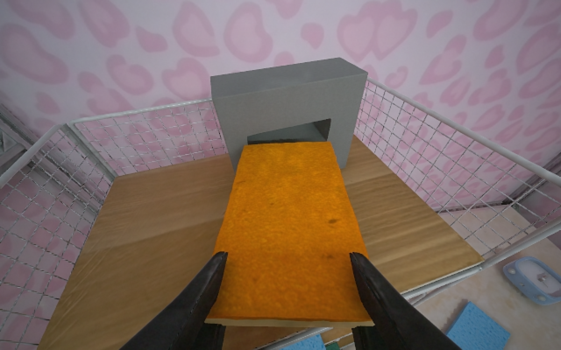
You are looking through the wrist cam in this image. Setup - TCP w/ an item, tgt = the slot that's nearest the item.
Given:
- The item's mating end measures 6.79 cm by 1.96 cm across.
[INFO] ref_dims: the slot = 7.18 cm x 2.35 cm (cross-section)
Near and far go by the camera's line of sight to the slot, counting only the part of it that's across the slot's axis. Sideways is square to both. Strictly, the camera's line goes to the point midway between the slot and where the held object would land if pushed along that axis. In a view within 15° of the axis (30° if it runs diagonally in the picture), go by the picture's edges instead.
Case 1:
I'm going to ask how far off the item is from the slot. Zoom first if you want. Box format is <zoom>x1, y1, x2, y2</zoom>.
<zoom>170, 10, 510, 350</zoom>
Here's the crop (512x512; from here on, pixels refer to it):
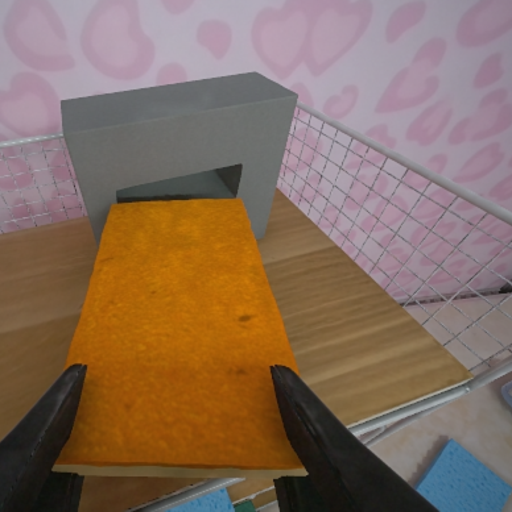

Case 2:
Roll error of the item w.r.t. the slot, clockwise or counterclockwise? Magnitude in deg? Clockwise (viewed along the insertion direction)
clockwise, 1 degree

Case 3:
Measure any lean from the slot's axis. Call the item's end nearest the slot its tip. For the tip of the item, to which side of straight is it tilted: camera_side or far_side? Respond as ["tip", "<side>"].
["tip", "far_side"]

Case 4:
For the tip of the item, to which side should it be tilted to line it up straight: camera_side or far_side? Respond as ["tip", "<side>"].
["tip", "camera_side"]

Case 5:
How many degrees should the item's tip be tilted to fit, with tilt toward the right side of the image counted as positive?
-14°
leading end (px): [175, 213]
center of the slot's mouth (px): [181, 194]
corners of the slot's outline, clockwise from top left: [114, 188], [242, 163], [237, 198], [121, 223]
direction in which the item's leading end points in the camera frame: [0.02, -0.66, 0.75]
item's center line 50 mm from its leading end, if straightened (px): [210, 282]
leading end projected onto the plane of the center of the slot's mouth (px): [169, 200]
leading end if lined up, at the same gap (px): [188, 206]
